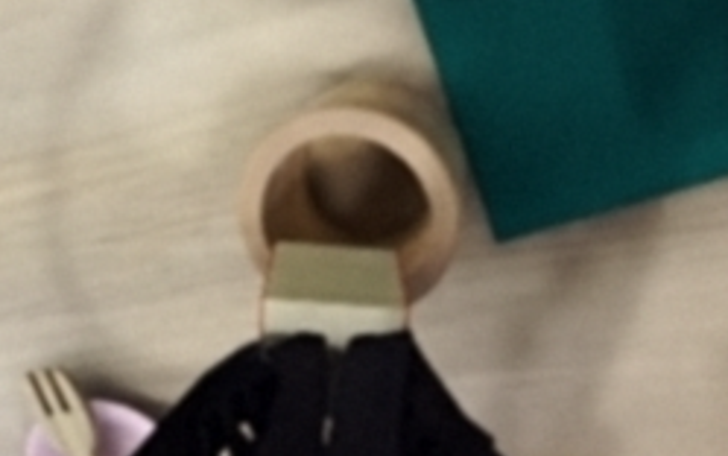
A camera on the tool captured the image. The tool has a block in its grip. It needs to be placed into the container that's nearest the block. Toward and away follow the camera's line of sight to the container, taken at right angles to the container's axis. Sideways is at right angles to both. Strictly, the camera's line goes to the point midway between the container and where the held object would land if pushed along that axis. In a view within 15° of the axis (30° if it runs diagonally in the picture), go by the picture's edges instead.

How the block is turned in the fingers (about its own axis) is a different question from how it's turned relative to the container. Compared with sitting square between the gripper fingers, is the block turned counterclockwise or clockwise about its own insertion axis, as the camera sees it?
Clockwise
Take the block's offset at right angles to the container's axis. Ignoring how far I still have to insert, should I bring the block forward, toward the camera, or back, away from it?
I should bring it forward.
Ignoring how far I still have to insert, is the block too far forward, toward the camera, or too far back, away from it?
It's too far back.
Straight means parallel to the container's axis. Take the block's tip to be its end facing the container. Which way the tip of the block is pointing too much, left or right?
It points too much to the left.
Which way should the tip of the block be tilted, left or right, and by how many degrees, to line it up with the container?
Right, 11 degrees
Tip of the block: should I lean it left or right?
Right.
